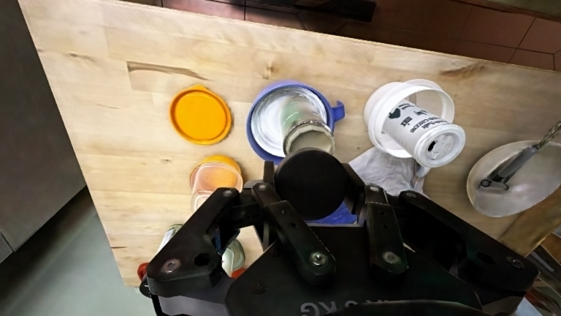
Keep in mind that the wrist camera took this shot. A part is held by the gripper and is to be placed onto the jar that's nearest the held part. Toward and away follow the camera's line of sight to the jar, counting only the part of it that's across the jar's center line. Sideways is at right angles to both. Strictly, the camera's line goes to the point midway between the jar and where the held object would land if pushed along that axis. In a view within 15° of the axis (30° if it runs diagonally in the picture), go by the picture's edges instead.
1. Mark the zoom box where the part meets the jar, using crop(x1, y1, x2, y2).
crop(250, 110, 380, 240)
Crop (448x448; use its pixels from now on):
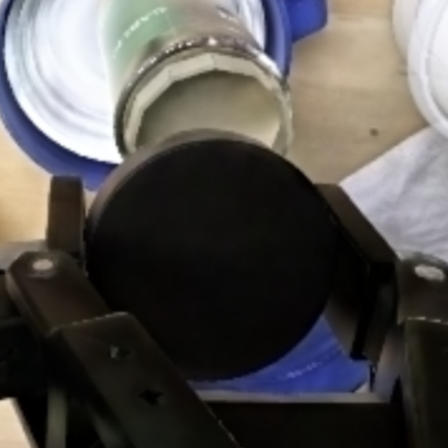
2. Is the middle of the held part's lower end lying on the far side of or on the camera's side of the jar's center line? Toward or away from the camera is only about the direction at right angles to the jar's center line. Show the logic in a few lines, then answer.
Leading end at (201, 246), jar at (211, 141)
Gap along the axis ≈ 46.1 mm
Pushed straight on, it lands at (168, 141)
Its miss has a component of 14.9 px towards the camera
Scale that way ≈ 3.27 px/mm
Offset = 14.9 / 3.27 = 4.6 mm
Final answer: Camera's side
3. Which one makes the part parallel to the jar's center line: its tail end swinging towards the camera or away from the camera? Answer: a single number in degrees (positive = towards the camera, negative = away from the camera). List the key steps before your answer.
Leading end at (201, 246)
10 mm back along its center line: (210, 261)
If it were straight, that would be at (211, 276)
The difference has a component of 12.4 px towards the camera
At about 3.92 px/mm, that's 12.4 / 3.92 = 3.2 mm
Its tail end leans asin(3.2 / 10) = 19° that way, so its leading end points away from the camera
Final answer: -19
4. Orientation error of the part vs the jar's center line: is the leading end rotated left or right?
Left
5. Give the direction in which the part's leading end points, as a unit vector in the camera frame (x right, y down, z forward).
[-0.06, -0.19, 0.98]
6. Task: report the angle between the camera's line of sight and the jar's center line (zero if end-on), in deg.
31 degrees
